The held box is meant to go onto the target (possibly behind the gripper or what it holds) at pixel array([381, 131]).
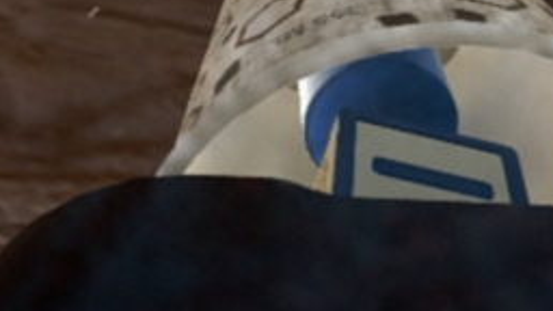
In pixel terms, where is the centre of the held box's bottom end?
[399, 202]

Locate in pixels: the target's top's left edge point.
[303, 148]

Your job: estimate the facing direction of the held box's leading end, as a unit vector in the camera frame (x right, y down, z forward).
[0.02, -0.44, 0.90]

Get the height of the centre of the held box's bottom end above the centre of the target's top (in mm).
25 mm

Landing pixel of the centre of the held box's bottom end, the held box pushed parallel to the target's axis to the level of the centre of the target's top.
[382, 122]

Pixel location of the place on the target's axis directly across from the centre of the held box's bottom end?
[398, 211]

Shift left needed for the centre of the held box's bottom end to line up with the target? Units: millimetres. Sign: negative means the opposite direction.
1

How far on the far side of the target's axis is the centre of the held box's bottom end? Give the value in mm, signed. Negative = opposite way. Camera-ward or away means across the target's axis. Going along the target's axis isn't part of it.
-2

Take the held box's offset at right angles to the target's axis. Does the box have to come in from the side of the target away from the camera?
No

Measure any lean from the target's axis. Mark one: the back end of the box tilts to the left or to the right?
left

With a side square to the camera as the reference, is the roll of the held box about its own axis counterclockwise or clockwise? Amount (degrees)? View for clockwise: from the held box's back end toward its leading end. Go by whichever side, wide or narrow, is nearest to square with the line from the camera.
clockwise, 20 deg
